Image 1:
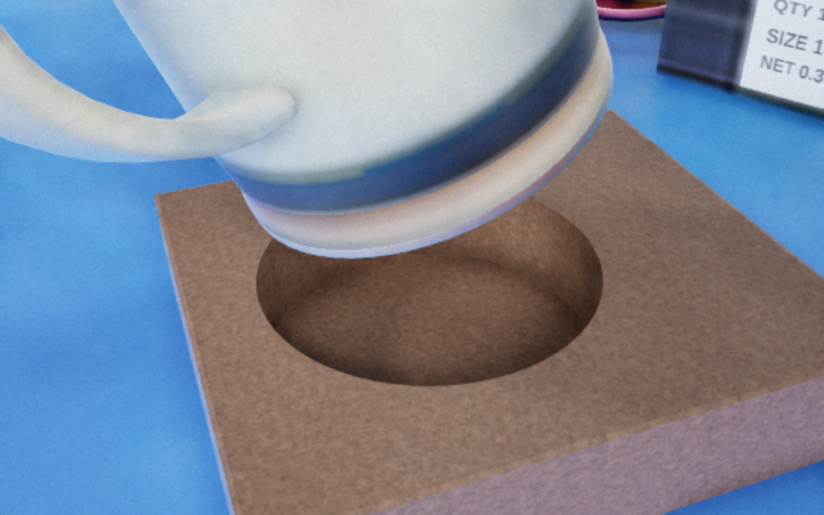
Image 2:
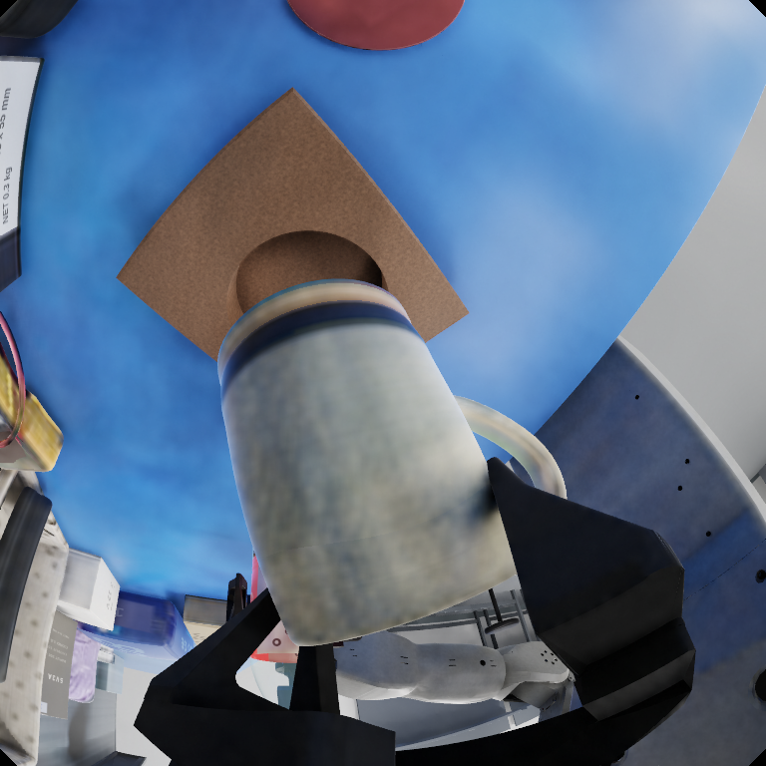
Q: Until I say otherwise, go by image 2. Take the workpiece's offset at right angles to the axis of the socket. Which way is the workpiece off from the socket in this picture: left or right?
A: right

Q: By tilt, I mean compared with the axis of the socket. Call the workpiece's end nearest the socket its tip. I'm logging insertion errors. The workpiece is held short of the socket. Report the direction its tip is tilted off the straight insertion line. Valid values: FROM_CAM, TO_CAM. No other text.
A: TO_CAM

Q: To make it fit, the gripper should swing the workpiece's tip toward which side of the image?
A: Right

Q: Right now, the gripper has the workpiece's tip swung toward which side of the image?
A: Left
